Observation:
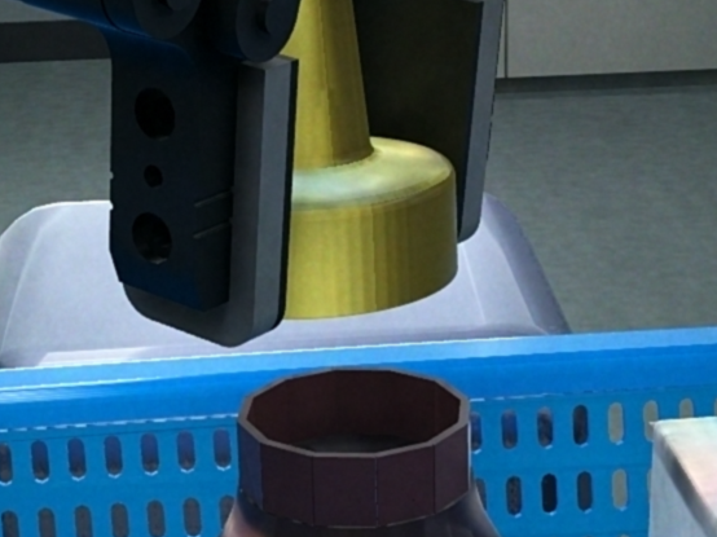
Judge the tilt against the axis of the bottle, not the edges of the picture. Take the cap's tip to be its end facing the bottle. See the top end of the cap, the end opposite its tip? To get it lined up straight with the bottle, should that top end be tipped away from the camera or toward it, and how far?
Toward the camera, 2 degrees.
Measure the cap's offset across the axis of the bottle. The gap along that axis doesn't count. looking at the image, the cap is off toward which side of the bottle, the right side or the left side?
the left side
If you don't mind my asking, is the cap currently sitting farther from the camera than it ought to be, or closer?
closer
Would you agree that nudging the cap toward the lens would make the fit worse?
Yes
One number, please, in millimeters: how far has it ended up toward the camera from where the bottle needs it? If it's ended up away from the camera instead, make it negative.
+8 mm
